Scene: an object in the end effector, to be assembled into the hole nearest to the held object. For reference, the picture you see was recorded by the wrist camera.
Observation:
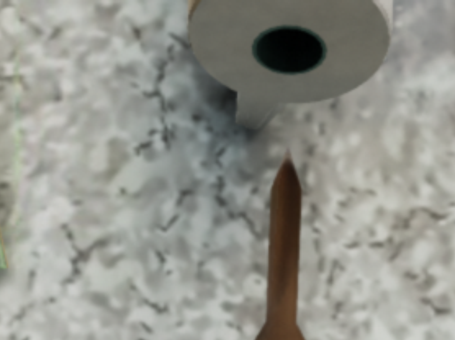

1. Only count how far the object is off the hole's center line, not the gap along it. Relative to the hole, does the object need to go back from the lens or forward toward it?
Back from the lens, 6.0 mm.
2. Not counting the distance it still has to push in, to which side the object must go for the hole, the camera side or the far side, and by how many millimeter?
To the far side, 6.0 mm.
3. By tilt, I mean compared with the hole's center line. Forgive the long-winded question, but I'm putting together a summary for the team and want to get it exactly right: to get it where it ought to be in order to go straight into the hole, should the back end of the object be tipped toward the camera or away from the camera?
Toward
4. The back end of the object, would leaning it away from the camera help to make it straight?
No
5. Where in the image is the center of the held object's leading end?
[288, 144]
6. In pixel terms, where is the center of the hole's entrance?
[289, 52]
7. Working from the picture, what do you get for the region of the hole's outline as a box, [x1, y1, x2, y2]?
[256, 28, 322, 72]
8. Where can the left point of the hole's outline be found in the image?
[255, 50]
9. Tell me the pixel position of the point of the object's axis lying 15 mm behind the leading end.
[284, 240]
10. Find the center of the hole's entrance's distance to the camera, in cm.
8.2 cm
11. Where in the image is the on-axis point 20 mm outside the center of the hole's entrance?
[286, 168]
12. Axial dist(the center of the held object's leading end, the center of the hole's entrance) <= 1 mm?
no
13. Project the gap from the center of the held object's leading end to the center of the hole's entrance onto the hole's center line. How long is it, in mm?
18.5 mm
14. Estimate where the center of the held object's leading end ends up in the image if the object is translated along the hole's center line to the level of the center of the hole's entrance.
[291, 27]
